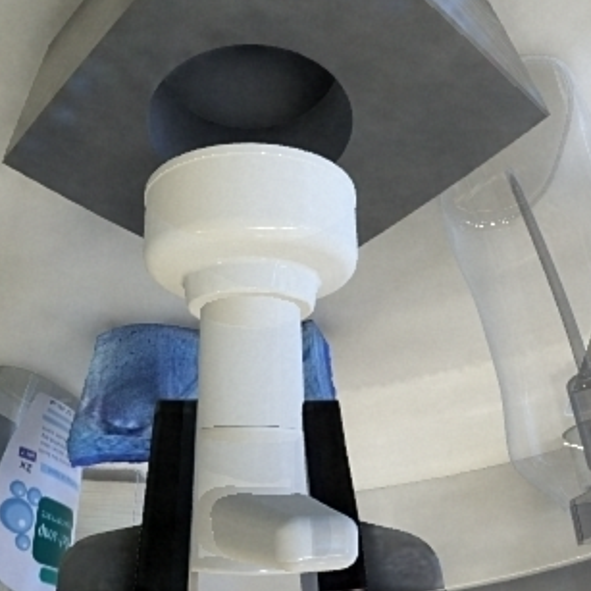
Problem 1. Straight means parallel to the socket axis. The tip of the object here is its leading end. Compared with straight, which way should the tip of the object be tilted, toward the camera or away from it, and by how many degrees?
Away from the camera, 12°

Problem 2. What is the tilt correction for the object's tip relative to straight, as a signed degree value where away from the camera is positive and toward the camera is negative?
+12°

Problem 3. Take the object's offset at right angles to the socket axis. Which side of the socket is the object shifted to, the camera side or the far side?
The far side, 7.6 mm.

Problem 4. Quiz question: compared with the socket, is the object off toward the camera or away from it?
Away from it
